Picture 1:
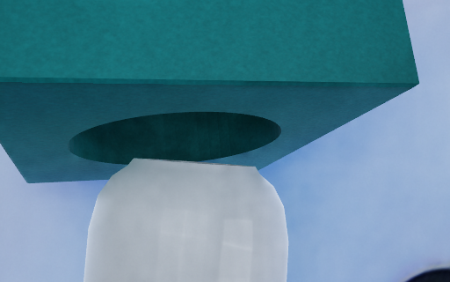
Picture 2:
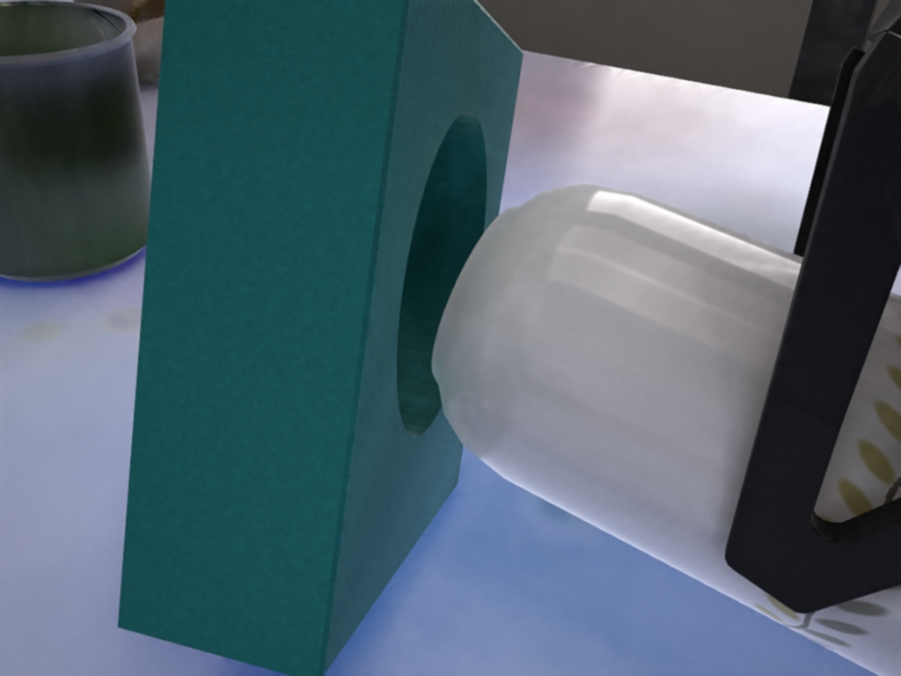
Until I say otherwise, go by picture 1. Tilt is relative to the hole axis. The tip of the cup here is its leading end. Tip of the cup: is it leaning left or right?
Right.
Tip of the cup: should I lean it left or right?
Left.
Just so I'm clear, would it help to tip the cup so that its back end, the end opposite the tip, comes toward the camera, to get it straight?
Yes
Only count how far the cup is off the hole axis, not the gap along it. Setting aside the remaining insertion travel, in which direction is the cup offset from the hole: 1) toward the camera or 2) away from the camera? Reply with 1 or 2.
2
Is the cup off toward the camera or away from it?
away
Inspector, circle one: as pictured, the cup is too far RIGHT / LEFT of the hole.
Right
